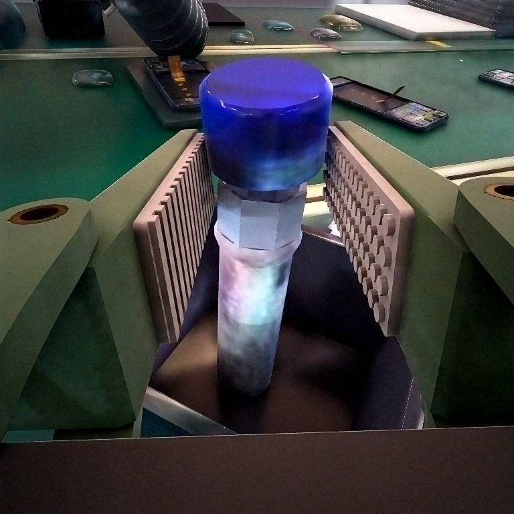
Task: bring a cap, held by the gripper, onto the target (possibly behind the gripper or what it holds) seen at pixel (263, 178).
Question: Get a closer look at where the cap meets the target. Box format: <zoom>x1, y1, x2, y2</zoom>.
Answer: <zoom>150, 30, 380, 260</zoom>
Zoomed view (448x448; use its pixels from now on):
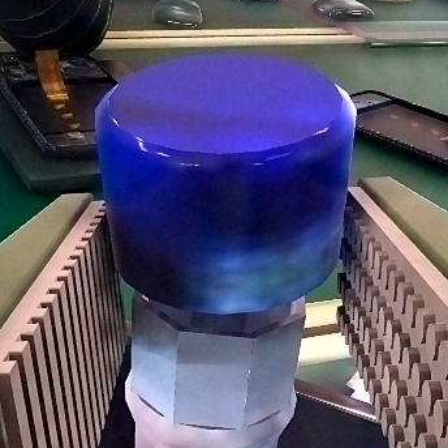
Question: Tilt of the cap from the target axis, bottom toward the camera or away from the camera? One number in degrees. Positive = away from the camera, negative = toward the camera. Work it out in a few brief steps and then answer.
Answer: If it were straight, the cap would be seen about 64° from end-on
It's seen about 58° from end-on
Its rear end leans 64 - 58 = 6° toward the camera, so its bottom points away from the camera
Answer: 6
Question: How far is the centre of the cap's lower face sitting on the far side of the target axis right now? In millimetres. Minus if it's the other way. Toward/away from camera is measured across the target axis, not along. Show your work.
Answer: Bottom at (225, 243), target at (221, 288)
Gap along the axis ≈ 8.9 mm
Pushed straight on, it lands at (220, 296)
Its miss has a component of 7.2 px toward the camera
Scale that way ≈ 3.19 px/mm
Offset = 7.2 / 3.19 = 2.3 mm
Answer: -2.3
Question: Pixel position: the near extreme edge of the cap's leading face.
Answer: (219, 314)
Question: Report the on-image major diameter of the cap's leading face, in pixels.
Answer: 228
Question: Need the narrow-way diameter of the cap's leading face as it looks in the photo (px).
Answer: 127
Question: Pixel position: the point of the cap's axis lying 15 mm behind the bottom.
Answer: (225, 147)
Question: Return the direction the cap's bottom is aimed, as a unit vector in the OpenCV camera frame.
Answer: [0.02, 0.69, 0.73]
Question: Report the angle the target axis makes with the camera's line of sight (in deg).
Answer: 61
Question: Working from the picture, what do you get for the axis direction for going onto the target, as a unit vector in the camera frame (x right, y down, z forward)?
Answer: [-0.08, 0.76, 0.65]
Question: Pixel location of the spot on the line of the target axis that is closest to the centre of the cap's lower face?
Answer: (226, 237)
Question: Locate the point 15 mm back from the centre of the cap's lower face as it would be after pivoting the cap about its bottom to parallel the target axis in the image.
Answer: (235, 143)
